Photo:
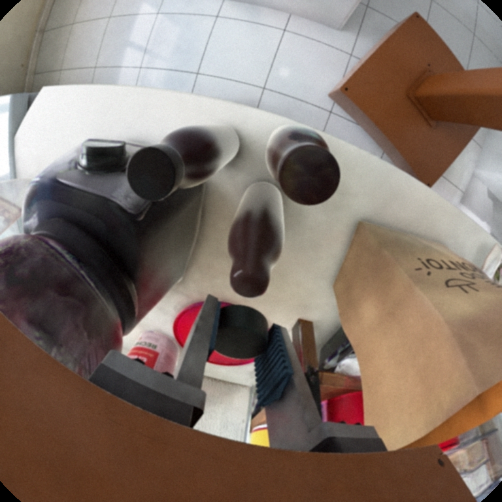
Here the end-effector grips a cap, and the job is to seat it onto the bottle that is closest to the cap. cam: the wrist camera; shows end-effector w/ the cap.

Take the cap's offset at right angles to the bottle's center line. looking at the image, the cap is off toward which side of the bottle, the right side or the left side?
the left side

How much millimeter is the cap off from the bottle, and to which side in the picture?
1.0 mm to the left

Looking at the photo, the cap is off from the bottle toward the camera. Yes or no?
No
